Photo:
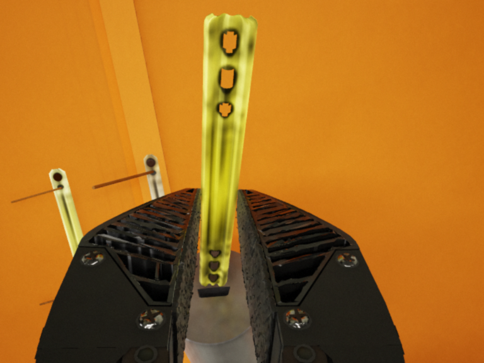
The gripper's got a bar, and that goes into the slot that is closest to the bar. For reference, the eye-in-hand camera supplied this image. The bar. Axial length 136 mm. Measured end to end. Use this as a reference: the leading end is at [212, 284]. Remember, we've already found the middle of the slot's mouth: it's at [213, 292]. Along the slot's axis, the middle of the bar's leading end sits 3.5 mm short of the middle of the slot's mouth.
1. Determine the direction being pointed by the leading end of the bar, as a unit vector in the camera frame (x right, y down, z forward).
[-0.09, 0.67, 0.73]
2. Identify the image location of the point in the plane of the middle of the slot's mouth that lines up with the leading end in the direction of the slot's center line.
[214, 288]
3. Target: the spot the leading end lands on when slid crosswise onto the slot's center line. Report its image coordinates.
[212, 288]
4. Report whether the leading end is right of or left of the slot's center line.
right
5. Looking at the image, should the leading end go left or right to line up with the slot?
left
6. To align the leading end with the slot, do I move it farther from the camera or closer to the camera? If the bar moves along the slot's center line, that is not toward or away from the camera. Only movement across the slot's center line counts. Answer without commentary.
closer
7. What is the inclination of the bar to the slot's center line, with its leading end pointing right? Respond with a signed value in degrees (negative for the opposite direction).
-10
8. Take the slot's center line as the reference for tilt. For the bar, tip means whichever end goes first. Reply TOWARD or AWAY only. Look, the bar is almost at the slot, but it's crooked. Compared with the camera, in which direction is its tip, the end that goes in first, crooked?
AWAY
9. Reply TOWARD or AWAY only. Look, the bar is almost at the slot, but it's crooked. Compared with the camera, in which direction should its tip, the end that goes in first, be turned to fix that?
TOWARD
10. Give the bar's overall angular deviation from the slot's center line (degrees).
11
